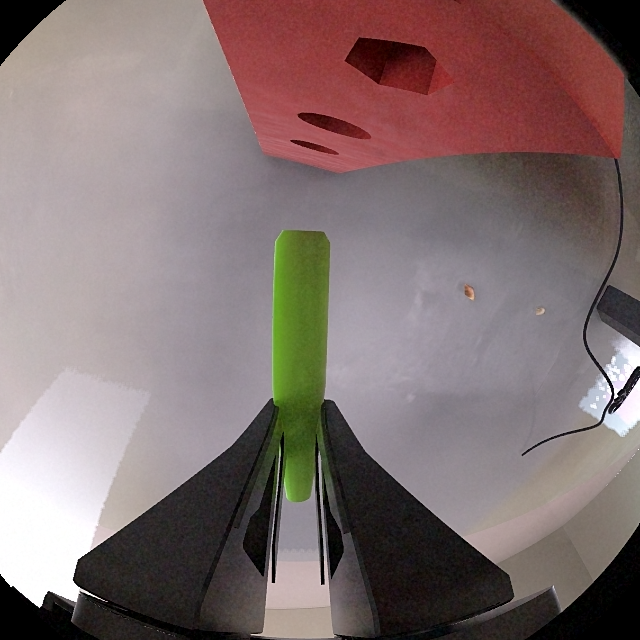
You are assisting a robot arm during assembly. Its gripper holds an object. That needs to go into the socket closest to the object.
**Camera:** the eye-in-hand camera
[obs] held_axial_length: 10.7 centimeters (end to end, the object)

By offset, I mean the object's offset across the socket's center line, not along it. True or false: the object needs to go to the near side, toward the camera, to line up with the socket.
True

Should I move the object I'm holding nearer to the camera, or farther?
I should move it nearer.

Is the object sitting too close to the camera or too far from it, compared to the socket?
Too far

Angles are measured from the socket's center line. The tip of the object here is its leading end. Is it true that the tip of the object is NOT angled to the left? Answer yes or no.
no

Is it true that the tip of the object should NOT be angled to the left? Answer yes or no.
yes

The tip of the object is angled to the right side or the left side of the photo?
It is angled to the left side.

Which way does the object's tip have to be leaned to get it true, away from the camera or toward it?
Toward
